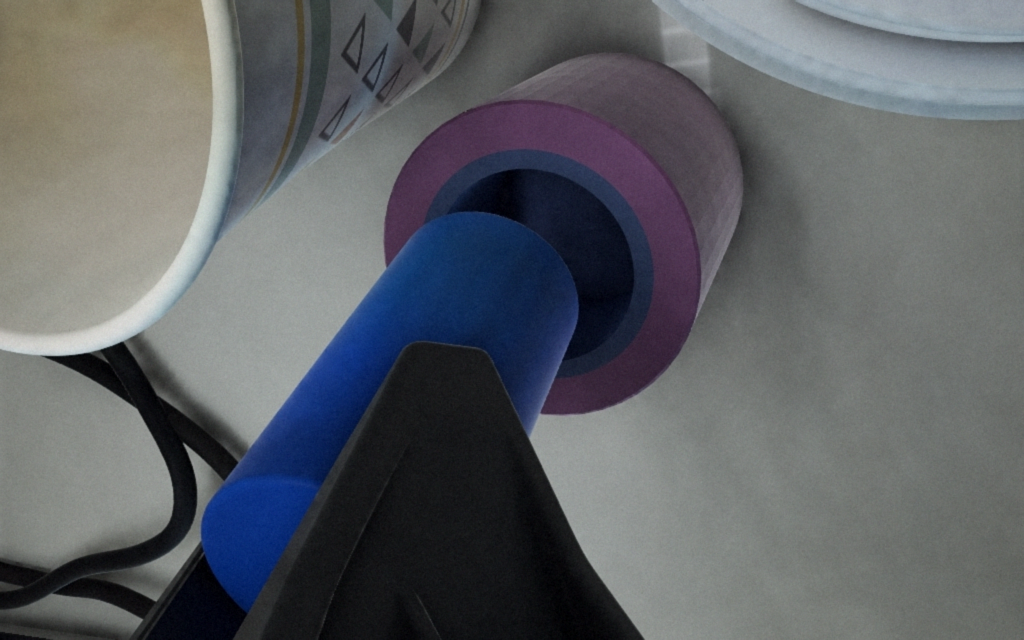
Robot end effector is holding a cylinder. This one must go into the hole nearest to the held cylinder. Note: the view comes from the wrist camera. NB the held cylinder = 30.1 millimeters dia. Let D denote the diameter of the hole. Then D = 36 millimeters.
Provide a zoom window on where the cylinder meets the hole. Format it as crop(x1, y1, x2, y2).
crop(320, 20, 730, 430)
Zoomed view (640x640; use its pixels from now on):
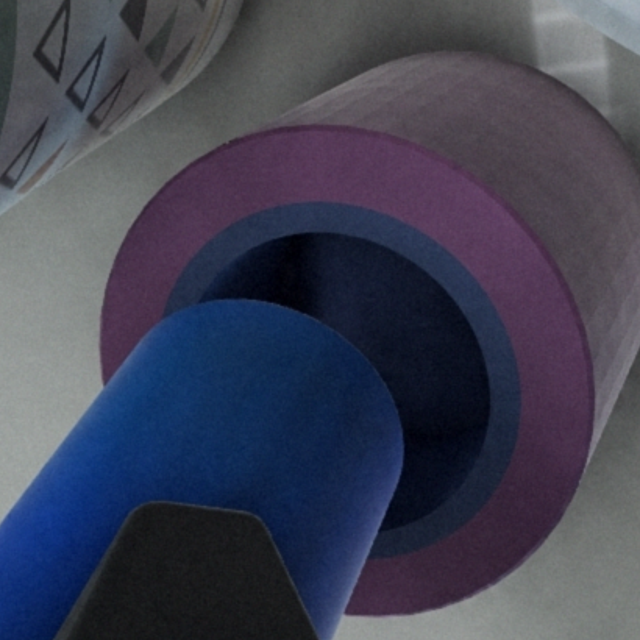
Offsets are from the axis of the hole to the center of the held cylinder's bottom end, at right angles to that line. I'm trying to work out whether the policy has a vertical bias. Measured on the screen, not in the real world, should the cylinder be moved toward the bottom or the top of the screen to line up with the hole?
Bottom
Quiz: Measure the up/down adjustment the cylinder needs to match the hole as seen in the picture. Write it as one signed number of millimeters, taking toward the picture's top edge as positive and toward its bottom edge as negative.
-1.7 mm
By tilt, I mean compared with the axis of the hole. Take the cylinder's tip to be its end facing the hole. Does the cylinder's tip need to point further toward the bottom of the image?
Yes
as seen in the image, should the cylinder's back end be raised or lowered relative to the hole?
it should be raised.
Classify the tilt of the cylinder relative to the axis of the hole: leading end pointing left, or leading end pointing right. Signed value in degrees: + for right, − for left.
-3
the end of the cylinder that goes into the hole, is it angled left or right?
left
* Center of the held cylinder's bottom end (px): (260, 427)
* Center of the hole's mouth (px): (331, 388)
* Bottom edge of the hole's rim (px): (330, 533)
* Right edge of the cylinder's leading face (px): (404, 442)
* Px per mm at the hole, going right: 8.6
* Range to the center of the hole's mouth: 16.4 cm
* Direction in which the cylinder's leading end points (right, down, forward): [0.27, -0.55, 0.79]
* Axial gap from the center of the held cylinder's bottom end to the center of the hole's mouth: 17.2 mm
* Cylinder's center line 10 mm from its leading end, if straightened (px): (223, 465)
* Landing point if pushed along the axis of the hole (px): (316, 372)
